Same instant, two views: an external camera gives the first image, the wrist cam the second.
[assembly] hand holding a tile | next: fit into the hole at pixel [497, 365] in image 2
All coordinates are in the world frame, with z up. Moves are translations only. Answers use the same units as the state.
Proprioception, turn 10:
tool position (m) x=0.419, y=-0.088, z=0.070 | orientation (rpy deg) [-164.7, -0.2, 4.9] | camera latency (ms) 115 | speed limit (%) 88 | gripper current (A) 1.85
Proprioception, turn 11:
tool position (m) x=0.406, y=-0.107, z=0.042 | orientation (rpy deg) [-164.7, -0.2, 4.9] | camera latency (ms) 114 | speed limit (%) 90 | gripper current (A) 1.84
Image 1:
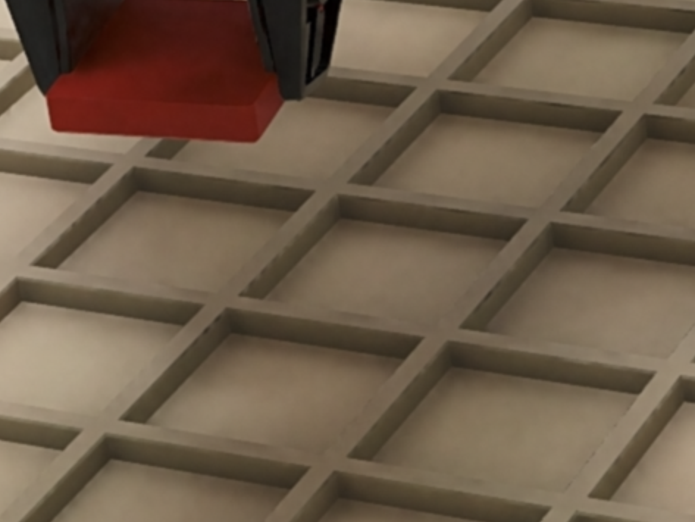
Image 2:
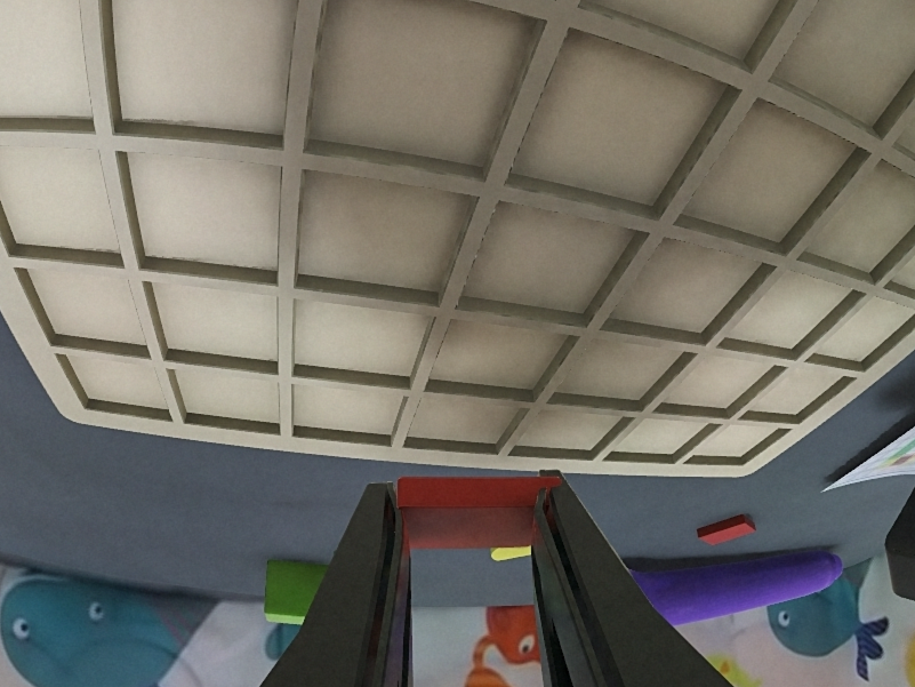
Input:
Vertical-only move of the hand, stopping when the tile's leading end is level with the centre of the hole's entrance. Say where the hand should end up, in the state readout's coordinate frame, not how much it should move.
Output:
x=0.406, y=-0.107, z=0.008
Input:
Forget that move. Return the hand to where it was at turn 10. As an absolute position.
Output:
x=0.419, y=-0.088, z=0.070
